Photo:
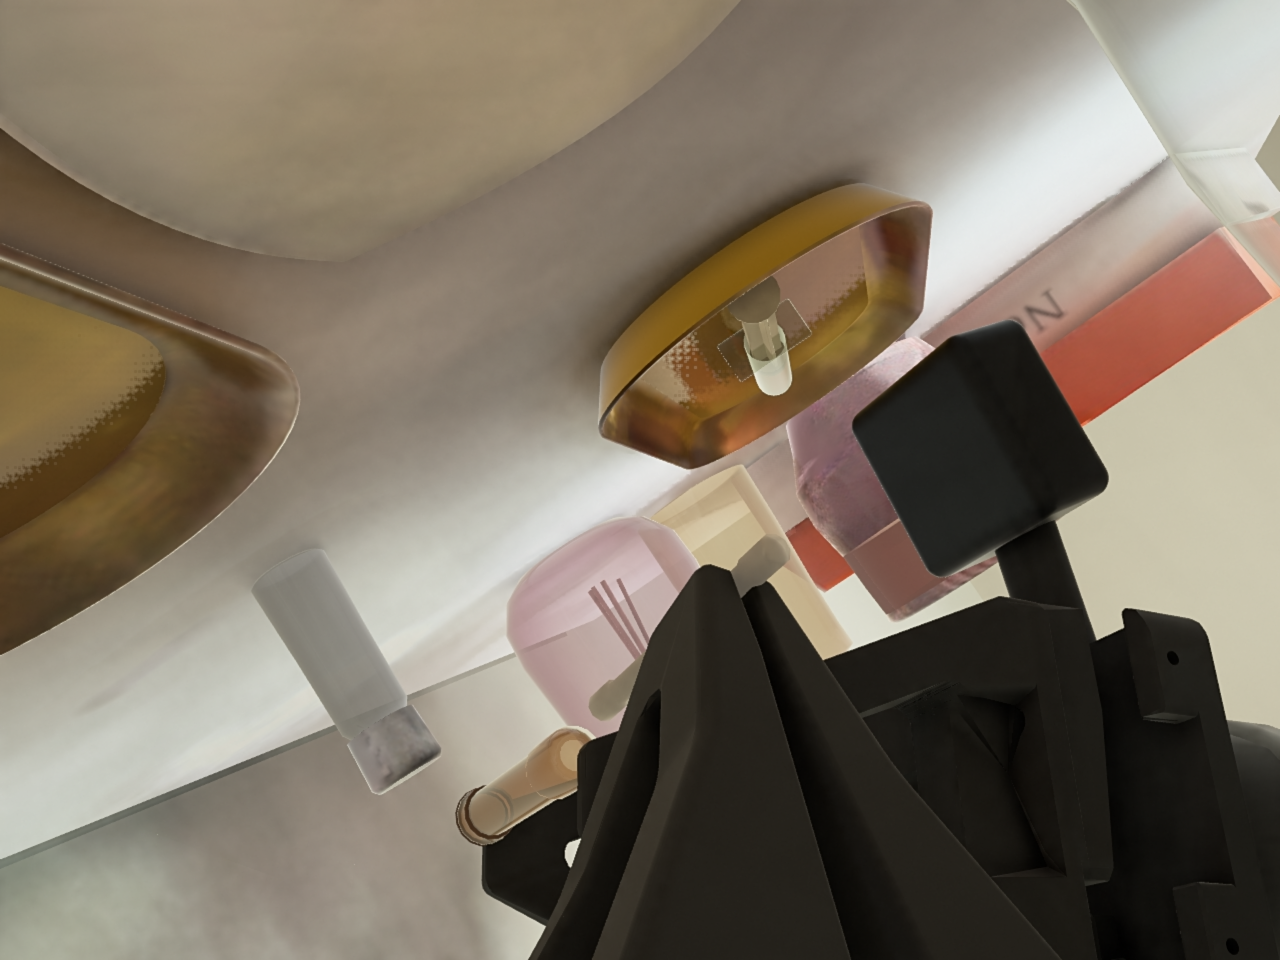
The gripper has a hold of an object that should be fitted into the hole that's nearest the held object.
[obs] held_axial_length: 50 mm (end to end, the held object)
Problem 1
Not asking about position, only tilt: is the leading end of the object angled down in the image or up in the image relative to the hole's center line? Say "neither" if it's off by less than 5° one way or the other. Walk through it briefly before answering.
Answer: Leading end at (602, 706)
50 mm back along its center line: (774, 549)
If it were straight, that would be at (773, 551)
The difference has a component of 2.4 px up in the image
At about 8.63 px/mm, that's 2.4 / 8.63 = 0.3 mm
Its rear end leans asin(0.3 / 50) = 0° that way
Answer: neither
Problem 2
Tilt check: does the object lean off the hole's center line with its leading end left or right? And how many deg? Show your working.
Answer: Leading end at (602, 706)
50 mm back along its center line: (774, 549)
If it were straight, that would be at (773, 551)
The difference has a component of 1.1 px right
At about 8.75 px/mm, that's 1.1 / 8.75 = 0.1 mm
Its rear end leans asin(0.1 / 50) = 0° that way
Answer: 0°
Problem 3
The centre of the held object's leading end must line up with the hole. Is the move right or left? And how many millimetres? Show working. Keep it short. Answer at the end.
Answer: Leading end at (602, 706), hole at (574, 755)
Gap along the axis ≈ 24.6 mm
Pushed straight in, it lands at (543, 760)
Its miss has a component of 31.3 px left
Scale that way ≈ 6.42 px/mm
Offset = 31.3 / 6.42 = 4.9 mm
Answer: right, 4.9 mm
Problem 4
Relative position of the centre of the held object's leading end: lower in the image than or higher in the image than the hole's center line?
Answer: lower
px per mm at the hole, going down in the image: 6.5
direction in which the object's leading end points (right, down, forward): [-0.38, 0.46, 0.80]
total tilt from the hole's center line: 0°
